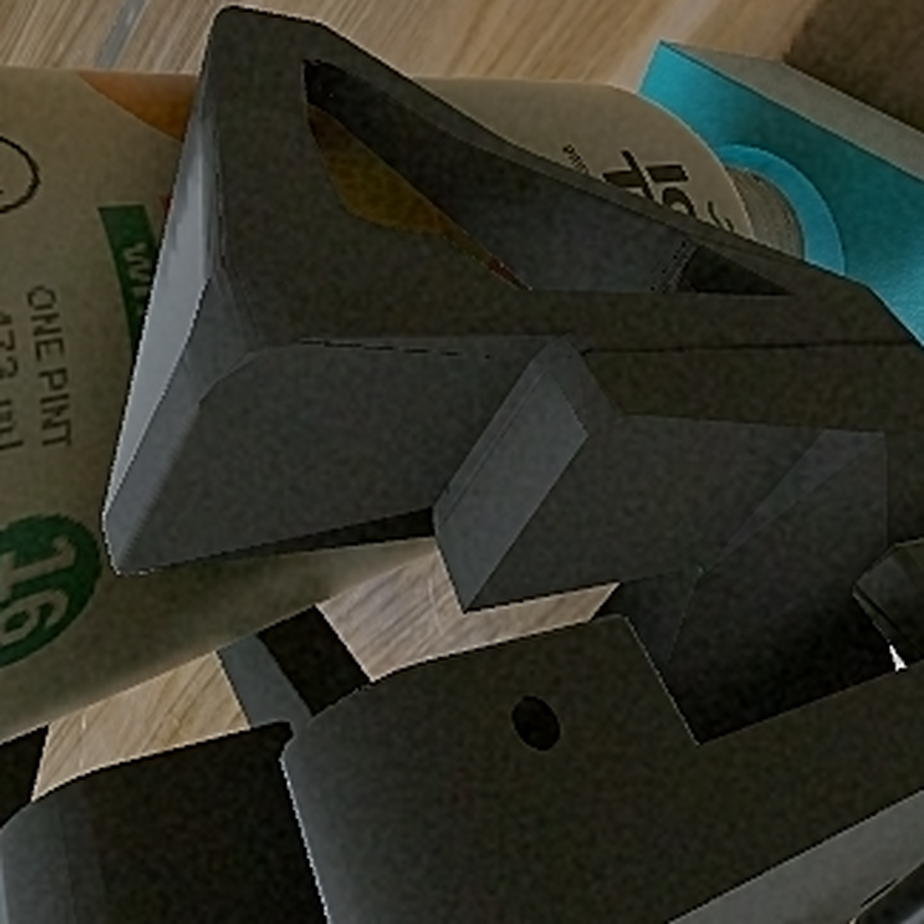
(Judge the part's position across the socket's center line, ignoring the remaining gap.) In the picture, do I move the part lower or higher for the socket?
Move it lower in the picture.

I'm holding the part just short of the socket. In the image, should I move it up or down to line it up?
down

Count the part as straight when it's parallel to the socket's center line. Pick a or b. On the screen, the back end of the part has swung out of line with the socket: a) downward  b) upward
a

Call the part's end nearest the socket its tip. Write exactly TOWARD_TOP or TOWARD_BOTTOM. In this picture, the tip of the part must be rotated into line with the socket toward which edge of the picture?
TOWARD_BOTTOM

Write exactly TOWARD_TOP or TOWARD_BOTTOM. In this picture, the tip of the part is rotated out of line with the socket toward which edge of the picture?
TOWARD_TOP

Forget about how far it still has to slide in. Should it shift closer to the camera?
No

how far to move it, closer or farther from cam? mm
farther, 2.8 mm
